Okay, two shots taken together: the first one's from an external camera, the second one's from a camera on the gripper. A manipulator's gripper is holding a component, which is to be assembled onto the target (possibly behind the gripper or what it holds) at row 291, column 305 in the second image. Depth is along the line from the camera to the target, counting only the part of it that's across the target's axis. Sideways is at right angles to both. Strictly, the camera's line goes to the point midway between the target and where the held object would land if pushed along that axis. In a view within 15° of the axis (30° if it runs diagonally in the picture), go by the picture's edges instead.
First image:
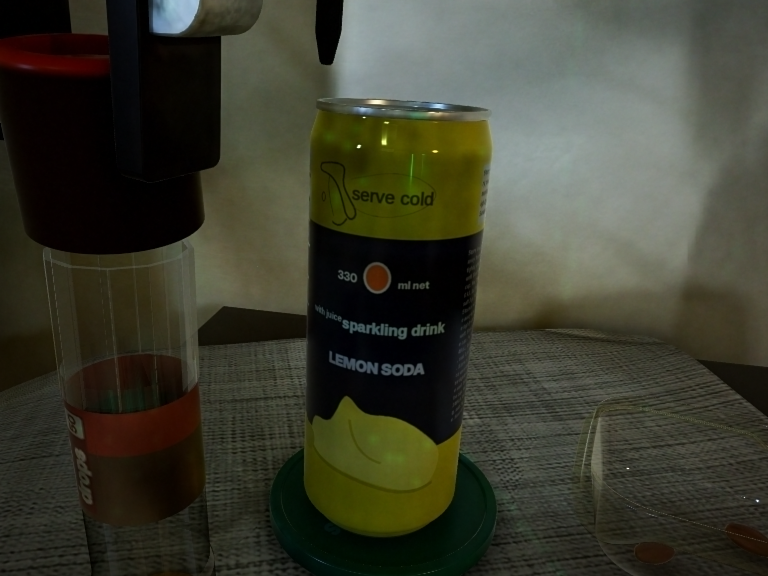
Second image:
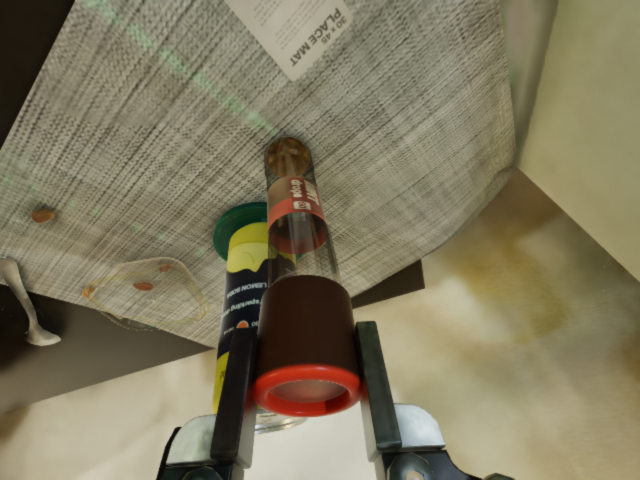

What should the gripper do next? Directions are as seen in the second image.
Swing the component's tail end 6° right and 7° away from the camera, pivoting on its leading end. Then slide it straight on.
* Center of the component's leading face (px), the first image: [118, 219]
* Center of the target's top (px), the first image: [121, 248]
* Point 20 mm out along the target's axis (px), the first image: [114, 163]
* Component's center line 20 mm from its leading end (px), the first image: [108, 133]
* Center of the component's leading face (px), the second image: [306, 304]
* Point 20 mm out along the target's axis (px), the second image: [310, 333]
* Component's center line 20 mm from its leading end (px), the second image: [306, 348]
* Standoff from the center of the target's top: 7.1 mm
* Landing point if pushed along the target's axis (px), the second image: [304, 290]
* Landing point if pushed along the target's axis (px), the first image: [121, 248]
